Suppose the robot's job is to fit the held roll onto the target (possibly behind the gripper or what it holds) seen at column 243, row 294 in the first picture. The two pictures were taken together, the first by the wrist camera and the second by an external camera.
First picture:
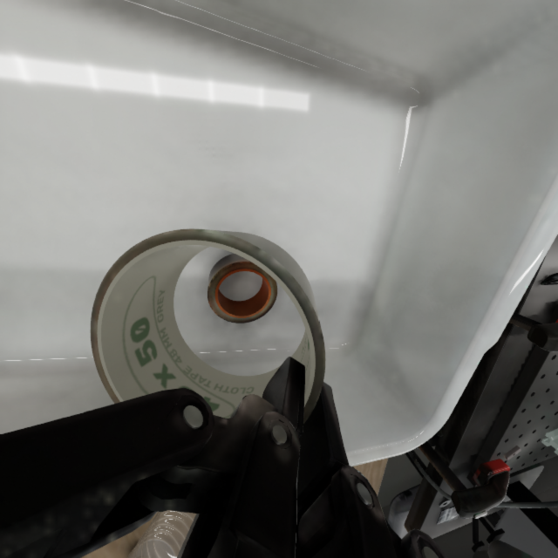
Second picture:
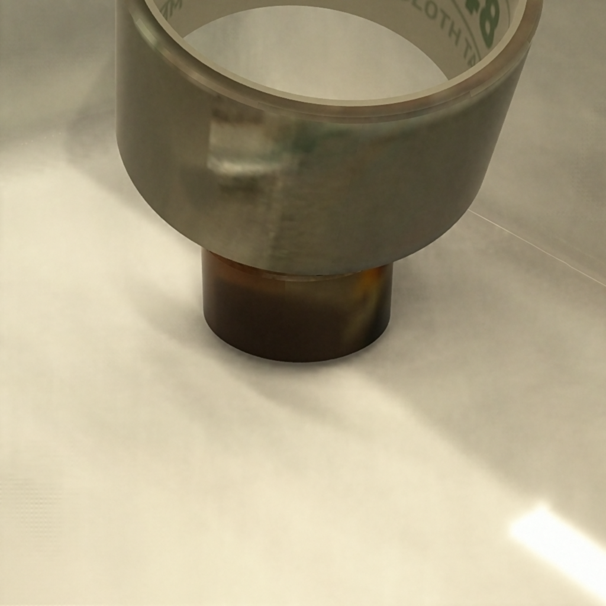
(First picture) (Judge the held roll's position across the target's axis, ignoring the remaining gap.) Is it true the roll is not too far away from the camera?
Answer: Yes
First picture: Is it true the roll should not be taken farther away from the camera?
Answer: No
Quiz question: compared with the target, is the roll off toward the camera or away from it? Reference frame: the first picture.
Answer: Toward it
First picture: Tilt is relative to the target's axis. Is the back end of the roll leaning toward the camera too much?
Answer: Yes
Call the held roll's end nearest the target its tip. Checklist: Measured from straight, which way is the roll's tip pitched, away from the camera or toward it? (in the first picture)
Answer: The tip is pitched 15° away from the camera.
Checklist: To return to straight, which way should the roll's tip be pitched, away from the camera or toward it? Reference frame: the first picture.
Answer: The tip should be pitched 15° toward the camera.
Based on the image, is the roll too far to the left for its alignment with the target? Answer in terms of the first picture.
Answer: Yes
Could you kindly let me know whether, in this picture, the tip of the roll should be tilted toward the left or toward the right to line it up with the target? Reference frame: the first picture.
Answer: The tip should be tilted toward the left.
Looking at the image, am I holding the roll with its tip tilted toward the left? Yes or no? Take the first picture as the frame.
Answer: No
